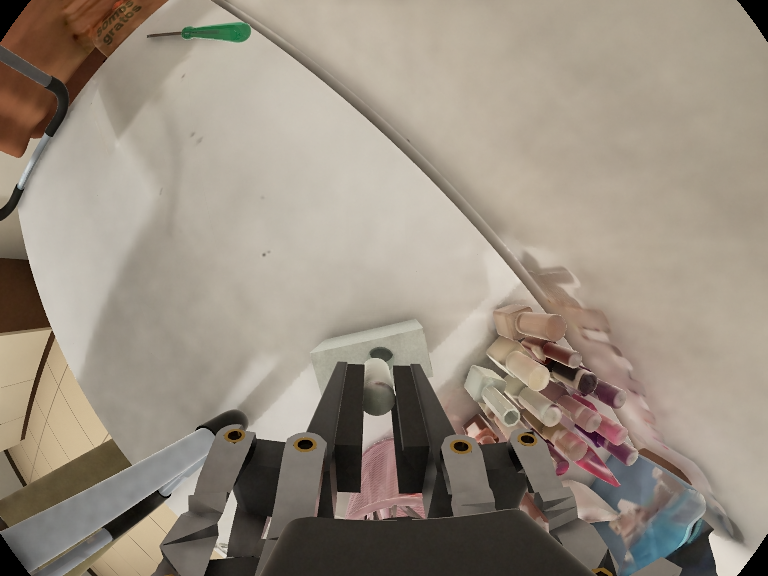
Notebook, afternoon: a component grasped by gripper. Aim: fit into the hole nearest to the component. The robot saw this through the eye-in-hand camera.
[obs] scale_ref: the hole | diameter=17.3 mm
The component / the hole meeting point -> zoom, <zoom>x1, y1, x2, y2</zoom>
<zoom>330, 320, 430, 420</zoom>
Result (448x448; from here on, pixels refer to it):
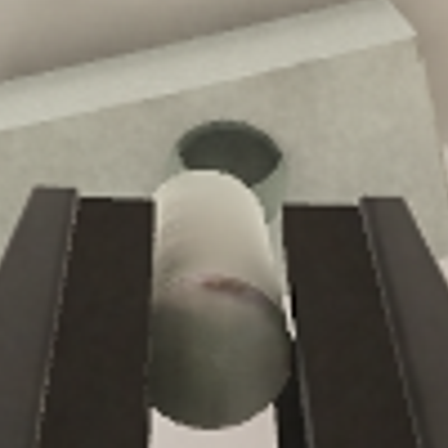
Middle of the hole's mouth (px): [226, 180]
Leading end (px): [203, 226]
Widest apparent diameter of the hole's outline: 126 px
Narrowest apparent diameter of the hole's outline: 119 px
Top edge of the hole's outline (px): [225, 118]
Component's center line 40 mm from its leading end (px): [217, 328]
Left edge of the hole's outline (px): [163, 179]
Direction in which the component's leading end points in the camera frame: [-0.06, 0.02, 1.00]
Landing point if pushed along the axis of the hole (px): [210, 181]
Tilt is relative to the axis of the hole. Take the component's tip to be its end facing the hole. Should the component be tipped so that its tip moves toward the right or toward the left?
Its tip should move toward the right.
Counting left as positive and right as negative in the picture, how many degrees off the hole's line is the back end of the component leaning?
-4°
